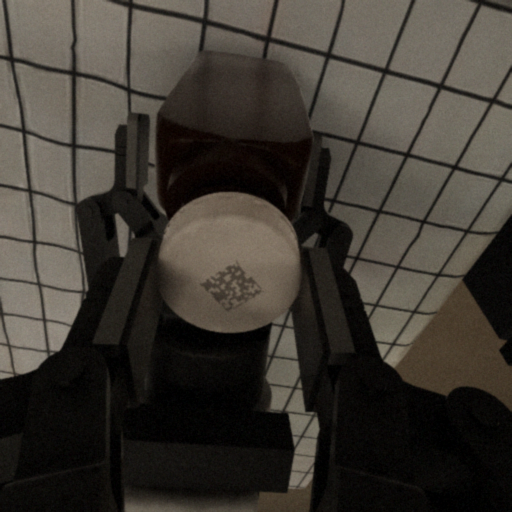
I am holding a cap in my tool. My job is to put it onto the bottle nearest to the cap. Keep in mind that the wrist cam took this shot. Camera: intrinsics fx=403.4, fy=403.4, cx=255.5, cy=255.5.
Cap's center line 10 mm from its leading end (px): (229, 275)
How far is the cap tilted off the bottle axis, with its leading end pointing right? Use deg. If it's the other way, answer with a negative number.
-1
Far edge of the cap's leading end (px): (225, 306)
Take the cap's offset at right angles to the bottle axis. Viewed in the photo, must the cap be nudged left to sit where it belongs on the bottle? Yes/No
Yes
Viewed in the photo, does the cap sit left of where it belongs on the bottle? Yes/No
No
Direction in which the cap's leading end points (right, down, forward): [-0.02, -0.55, 0.83]
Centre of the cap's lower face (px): (230, 254)
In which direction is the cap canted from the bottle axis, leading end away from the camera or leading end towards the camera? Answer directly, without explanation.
Away
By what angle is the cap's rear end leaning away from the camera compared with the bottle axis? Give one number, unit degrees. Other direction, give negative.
-4
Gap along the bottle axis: 23.3 mm
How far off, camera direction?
7.1 mm too close to the camera.
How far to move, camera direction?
7.1 mm away from the camera.
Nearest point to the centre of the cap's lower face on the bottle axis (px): (221, 272)
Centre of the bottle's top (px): (225, 228)
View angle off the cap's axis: 33°
